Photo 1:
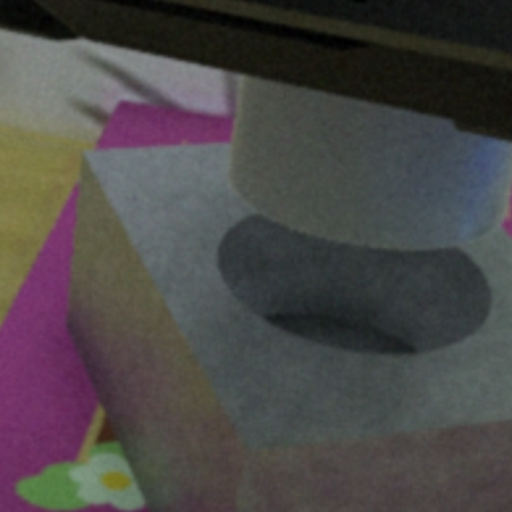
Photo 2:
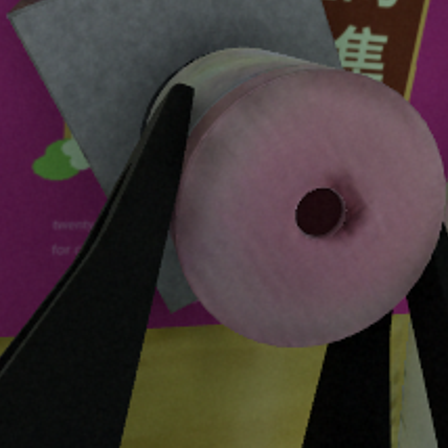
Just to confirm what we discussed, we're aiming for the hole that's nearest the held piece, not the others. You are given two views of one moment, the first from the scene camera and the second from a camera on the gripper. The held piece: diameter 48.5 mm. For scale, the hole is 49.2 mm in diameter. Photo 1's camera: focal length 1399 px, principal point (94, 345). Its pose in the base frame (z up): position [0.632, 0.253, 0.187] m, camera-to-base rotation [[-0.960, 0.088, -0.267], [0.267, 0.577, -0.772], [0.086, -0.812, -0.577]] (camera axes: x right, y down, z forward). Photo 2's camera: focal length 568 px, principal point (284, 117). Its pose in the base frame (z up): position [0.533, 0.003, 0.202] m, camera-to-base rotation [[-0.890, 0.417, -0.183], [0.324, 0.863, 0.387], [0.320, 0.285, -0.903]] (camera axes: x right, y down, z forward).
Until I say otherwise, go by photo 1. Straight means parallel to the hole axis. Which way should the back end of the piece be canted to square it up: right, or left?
It should be canted right.
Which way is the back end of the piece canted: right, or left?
It's canted left.
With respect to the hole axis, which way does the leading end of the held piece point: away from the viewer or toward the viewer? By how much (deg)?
7.2 degrees toward
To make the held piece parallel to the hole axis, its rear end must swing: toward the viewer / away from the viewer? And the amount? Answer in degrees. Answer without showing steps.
7.2 degrees toward
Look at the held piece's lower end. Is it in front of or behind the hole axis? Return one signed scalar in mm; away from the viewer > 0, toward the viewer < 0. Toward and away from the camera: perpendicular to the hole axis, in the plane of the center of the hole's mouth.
3
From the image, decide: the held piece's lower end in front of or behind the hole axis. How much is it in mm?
3 mm behind
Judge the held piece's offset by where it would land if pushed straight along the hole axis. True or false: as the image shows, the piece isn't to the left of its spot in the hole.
False
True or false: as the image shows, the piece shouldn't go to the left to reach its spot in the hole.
True
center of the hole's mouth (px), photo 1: (353, 272)
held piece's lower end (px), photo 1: (363, 195)
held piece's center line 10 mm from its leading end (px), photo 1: (373, 141)
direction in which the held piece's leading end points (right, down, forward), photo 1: [-0.08, 0.88, 0.47]
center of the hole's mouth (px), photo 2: (231, 137)
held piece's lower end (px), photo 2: (241, 144)
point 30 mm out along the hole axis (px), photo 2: (262, 179)
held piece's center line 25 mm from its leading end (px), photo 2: (269, 168)
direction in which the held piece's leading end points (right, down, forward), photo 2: [-0.30, -0.16, 0.94]
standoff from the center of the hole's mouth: 14 mm
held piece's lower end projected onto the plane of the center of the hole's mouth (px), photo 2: (228, 127)
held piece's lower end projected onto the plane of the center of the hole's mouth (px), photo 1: (348, 263)
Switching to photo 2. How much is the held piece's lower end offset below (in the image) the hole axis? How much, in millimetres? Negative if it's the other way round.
-3
